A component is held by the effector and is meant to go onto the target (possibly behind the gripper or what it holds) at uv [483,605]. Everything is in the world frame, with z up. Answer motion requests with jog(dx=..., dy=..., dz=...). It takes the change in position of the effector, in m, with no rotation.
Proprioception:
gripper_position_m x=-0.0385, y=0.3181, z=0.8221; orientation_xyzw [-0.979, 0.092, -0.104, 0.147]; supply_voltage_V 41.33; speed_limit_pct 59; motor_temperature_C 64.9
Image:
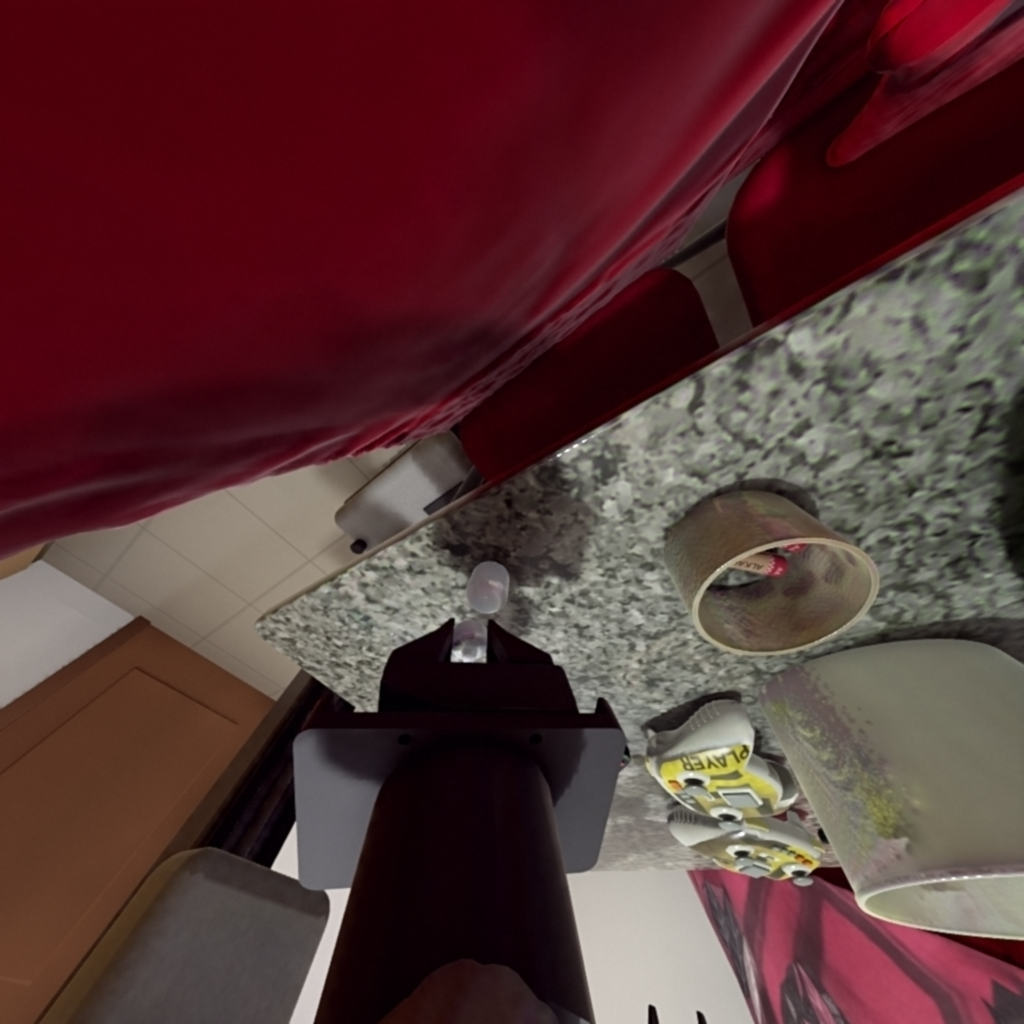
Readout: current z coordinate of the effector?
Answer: 0.8221 m
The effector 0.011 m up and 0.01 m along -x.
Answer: jog(dx=-0.0100, dy=0.0000, dz=0.0110)
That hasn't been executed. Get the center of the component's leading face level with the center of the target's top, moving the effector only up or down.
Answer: jog(dx=0.0000, dy=0.0000, dz=-0.0138)
